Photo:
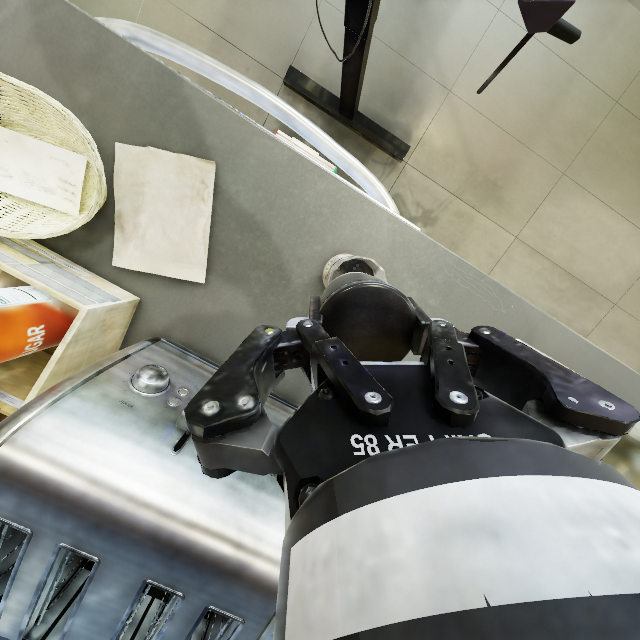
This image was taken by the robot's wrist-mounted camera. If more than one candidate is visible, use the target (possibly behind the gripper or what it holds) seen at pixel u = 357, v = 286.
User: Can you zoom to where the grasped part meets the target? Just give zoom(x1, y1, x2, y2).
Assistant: zoom(290, 240, 420, 370)
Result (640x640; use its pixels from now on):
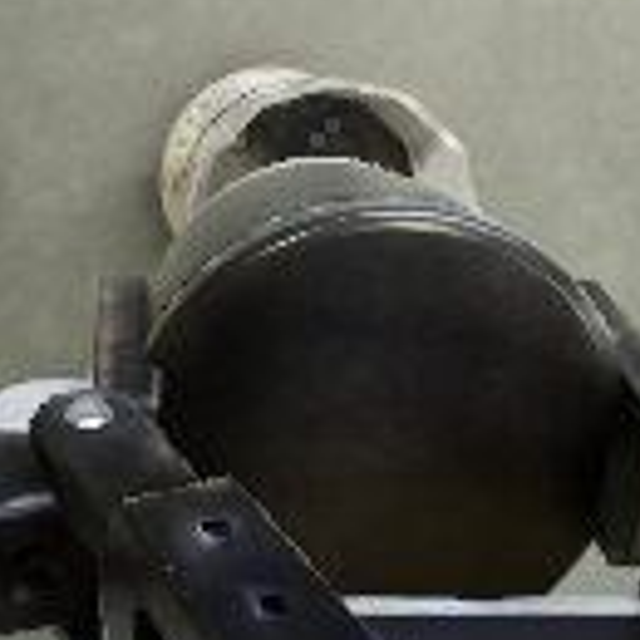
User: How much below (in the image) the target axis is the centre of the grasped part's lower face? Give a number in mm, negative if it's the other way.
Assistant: 12.0
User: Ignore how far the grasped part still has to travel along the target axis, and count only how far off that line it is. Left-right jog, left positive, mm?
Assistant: -5.5 mm
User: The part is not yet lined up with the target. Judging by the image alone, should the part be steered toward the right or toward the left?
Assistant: Toward the right
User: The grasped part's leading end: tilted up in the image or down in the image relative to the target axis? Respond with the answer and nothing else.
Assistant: Up
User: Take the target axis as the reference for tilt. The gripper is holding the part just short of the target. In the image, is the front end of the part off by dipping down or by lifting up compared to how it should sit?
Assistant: up
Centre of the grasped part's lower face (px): (312, 318)
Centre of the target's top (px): (334, 227)
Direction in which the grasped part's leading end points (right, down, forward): [-0.01, -0.38, 0.93]
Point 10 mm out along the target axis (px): (342, 233)
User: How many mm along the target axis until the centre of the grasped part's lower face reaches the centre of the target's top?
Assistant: Hard to tell when looking along the axis: roughly 3 to 25 mm. A look from the side would help.
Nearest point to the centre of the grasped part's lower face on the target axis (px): (351, 241)
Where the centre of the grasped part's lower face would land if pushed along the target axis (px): (299, 298)
